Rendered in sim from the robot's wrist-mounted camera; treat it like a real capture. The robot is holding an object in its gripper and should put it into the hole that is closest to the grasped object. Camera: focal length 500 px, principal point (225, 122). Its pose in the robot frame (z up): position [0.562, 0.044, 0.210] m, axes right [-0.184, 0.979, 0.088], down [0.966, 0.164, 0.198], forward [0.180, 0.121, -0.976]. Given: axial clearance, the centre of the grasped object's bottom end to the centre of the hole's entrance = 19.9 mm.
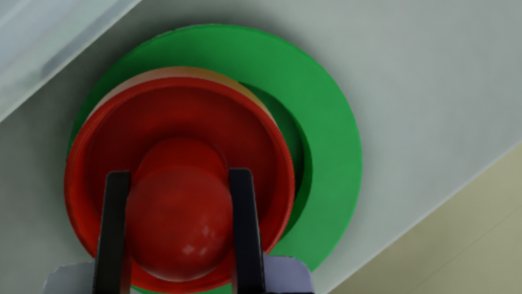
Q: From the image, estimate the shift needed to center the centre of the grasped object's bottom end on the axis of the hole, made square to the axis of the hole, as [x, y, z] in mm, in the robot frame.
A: [5.9, 15.7, 0.0]

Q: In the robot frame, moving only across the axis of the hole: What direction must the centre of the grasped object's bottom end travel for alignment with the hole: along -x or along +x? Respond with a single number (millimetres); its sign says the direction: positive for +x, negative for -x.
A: 5.9

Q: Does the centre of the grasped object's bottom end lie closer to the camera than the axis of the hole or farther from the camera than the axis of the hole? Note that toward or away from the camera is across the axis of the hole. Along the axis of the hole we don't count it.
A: Closer

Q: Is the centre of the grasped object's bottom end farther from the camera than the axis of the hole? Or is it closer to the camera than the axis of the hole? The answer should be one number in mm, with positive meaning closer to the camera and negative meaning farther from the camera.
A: 10.3

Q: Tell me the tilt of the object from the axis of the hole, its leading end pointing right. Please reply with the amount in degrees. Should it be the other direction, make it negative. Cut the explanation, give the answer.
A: 1.1

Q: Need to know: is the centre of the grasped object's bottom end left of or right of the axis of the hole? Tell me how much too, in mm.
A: Left, 13.2 mm

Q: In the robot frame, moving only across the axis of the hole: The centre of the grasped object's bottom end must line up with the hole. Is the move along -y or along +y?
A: +y

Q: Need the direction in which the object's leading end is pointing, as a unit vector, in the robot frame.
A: [-0.04, 0.01, -1.00]

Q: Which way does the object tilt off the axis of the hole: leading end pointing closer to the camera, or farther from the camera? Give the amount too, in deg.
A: Closer, 2.1°

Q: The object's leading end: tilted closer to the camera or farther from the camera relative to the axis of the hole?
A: Closer
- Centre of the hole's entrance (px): (218, 176)
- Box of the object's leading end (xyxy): [75, 66, 285, 265]
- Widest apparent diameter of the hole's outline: 193 px
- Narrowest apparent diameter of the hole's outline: 183 px
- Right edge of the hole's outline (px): (312, 162)
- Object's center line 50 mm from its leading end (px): (179, 234)
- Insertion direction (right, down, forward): [-0.09, -0.20, 0.98]
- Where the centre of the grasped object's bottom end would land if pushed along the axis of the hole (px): (181, 155)
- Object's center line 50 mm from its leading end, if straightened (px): (182, 227)
